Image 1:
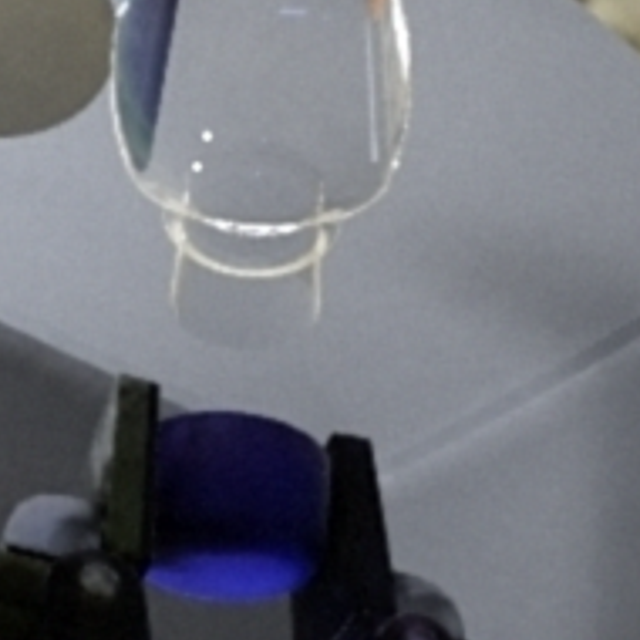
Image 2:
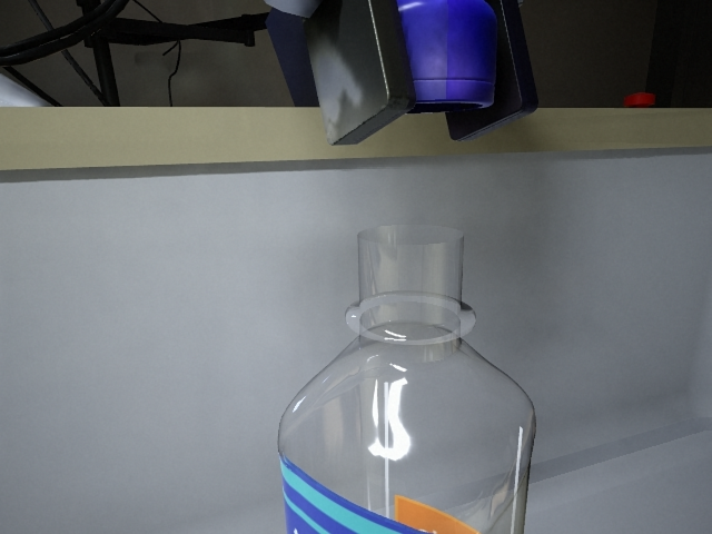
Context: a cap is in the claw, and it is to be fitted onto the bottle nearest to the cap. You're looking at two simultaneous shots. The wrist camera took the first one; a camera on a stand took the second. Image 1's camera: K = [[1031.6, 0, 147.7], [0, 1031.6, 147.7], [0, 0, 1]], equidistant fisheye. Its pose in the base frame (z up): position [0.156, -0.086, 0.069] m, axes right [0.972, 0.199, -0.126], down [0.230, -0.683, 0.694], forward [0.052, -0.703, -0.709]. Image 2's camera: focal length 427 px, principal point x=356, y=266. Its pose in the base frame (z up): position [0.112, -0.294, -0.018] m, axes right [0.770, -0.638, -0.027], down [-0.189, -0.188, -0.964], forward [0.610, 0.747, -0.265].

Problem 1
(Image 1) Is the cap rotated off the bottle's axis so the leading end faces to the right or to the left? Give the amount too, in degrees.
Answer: 0°
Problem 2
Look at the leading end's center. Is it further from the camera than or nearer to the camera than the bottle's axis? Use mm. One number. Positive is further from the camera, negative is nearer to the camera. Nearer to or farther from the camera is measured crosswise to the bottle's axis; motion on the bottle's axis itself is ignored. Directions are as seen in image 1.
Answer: 2.5
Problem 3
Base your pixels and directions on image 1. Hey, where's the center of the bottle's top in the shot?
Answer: x=251, y=226
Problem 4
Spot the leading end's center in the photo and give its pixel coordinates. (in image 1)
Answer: x=230, y=459
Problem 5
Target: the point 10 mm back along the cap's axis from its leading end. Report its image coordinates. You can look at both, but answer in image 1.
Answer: x=224, y=516
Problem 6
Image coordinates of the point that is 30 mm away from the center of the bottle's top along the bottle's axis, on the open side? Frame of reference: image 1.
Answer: x=239, y=362
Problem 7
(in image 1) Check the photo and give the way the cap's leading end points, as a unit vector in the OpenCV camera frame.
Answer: [0.13, -0.69, 0.71]
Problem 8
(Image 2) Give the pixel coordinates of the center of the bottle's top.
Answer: x=409, y=305
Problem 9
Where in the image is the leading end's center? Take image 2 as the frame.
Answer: x=420, y=108
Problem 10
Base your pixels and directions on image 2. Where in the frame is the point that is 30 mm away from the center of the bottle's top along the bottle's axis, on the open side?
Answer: x=410, y=185
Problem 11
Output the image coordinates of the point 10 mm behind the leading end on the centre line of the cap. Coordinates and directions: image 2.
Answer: x=421, y=59
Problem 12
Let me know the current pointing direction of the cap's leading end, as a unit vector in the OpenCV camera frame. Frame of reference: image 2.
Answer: [0.03, 0.96, 0.27]
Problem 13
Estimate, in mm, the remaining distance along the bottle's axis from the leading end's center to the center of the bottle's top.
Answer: 46.8 mm
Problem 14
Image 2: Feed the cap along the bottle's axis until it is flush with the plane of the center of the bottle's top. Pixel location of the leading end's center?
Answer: x=418, y=307
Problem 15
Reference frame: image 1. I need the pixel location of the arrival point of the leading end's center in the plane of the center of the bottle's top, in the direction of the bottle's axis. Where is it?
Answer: x=250, y=235
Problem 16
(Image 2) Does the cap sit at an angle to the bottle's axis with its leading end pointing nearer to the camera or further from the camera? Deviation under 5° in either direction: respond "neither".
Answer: neither
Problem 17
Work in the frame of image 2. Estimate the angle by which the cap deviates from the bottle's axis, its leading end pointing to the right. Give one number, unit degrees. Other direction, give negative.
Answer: 0
